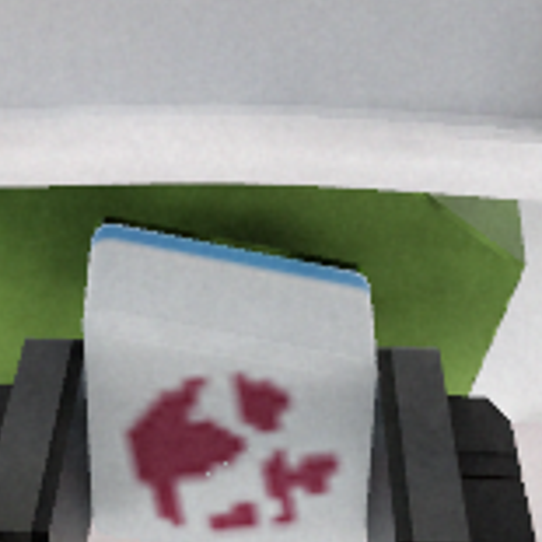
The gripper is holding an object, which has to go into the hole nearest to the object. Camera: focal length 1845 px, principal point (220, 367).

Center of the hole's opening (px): (229, 333)
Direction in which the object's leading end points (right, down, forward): [0.00, -0.62, 0.79]
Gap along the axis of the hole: 12.0 mm
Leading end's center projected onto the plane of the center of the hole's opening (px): (233, 275)
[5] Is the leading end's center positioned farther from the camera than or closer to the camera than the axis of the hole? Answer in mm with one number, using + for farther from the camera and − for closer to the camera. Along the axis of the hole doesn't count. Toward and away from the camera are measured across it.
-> -10.0
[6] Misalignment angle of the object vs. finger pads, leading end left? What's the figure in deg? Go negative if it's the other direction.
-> +2
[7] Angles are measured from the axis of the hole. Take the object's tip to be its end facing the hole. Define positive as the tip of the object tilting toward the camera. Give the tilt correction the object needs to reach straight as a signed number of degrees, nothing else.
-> 9
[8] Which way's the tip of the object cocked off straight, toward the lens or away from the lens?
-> Away
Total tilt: 9°
